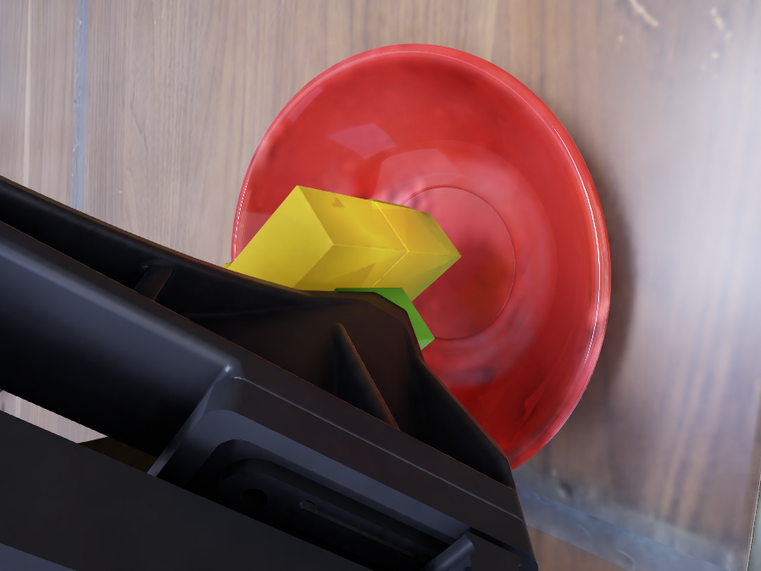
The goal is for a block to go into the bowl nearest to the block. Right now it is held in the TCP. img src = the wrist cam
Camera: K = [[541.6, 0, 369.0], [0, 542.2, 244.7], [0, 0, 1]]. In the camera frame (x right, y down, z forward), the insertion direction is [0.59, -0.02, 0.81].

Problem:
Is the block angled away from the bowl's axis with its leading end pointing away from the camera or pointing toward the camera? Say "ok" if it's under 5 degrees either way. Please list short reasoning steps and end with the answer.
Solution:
If it were straight, the block would be seen about 35° from end-on
It's seen about 35° from end-on
Its rear end leans 35 - 35 = 0°
=> ok

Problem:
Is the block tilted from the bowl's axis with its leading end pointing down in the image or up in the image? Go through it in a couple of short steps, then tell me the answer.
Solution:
Leading end at (383, 292)
10 mm back along its center line: (366, 293)
If it were straight, that would be at (366, 295)
The difference has a component of 2.3 px up in the image
At about 2.95 px/mm, that's 2.3 / 2.95 = 0.8 mm
Its rear end leans asin(0.8 / 10) = 5° that way, so its leading end points down in the image
=> down

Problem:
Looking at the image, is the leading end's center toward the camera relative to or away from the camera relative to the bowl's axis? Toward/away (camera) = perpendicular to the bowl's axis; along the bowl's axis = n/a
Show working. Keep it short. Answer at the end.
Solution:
Leading end at (383, 292), bowl at (372, 269)
Gap along the axis ≈ 3.7 mm
Pushed straight in, it lands at (389, 291)
Its miss has a component of 13.7 px toward the camera
Scale that way ≈ 2.24 px/mm
Offset = 13.7 / 2.24 = 6.1 mm
=> toward

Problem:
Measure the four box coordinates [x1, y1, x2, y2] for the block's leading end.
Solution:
[318, 212, 462, 365]

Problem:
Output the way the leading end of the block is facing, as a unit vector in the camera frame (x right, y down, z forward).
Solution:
[0.60, 0.06, 0.80]

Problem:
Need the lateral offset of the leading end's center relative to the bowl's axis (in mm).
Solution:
10.8 mm
